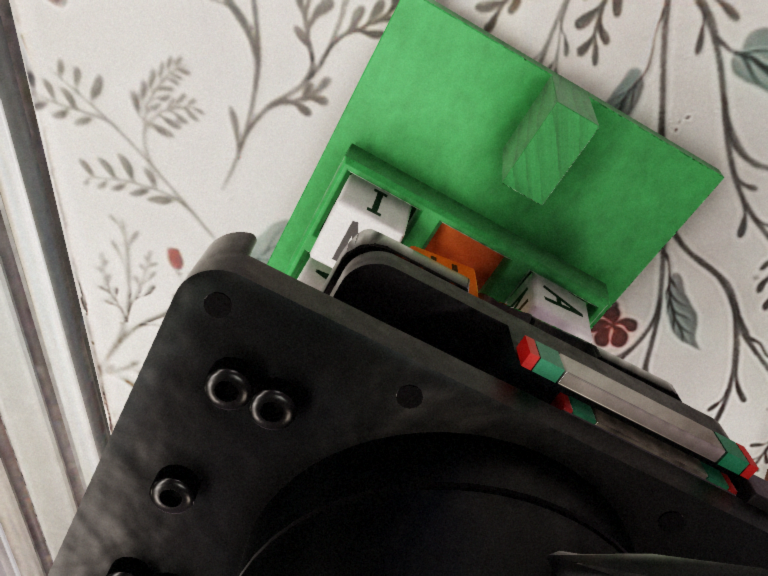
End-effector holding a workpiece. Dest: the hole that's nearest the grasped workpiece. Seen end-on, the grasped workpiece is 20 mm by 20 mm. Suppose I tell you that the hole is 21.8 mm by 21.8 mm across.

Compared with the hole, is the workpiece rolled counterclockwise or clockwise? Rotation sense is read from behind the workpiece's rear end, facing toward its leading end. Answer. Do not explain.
Counterclockwise
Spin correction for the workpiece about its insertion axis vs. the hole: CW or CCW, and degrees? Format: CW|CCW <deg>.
CW 7
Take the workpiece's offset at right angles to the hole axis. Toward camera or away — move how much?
1.3 mm toward the camera.
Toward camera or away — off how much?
1.3 mm away from the camera.
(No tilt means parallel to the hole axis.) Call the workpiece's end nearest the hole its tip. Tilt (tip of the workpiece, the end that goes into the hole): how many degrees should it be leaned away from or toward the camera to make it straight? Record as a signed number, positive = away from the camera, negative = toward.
-6°
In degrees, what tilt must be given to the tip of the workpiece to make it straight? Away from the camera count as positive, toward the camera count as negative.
-6°
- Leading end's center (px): (429, 285)
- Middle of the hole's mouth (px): (455, 271)
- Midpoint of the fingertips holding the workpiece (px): (430, 299)
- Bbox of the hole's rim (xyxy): [401, 221, 511, 317]
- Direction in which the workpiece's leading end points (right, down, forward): [0.05, -0.44, 0.90]
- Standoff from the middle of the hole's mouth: 7.9 mm
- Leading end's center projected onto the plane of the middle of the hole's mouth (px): (432, 271)
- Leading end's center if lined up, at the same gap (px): (453, 285)
